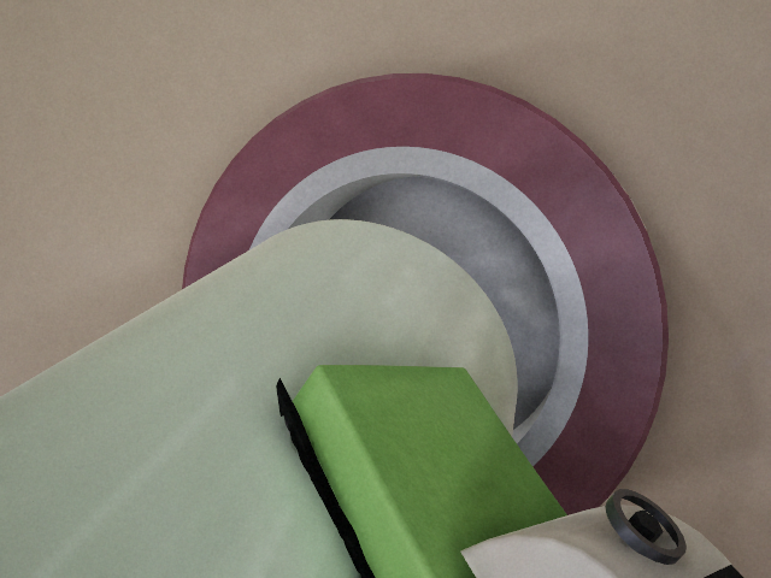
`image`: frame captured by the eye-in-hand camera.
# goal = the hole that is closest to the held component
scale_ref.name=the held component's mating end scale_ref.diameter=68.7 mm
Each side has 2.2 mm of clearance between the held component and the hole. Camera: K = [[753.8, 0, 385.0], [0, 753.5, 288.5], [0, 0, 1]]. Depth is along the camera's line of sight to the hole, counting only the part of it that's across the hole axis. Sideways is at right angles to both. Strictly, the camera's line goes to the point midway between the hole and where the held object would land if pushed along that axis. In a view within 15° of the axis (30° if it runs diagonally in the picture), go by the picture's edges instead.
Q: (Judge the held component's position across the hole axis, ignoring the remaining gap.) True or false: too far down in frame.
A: True
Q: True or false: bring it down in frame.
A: False
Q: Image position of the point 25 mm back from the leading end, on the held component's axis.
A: [318, 431]
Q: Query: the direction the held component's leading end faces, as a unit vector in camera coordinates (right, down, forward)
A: [0.28, -0.39, 0.88]
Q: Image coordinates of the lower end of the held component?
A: [361, 365]
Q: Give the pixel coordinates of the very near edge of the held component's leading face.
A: [489, 294]
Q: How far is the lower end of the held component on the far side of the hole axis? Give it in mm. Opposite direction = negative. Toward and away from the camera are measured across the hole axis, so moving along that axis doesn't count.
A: +4.2
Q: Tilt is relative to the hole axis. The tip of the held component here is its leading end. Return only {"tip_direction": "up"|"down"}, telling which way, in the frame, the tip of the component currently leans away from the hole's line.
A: {"tip_direction": "up"}
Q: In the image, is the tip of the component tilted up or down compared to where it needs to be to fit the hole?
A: up
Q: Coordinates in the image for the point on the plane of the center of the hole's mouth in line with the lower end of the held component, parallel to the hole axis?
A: [388, 348]
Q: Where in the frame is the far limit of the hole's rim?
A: [280, 405]
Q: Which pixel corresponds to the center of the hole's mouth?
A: [398, 332]
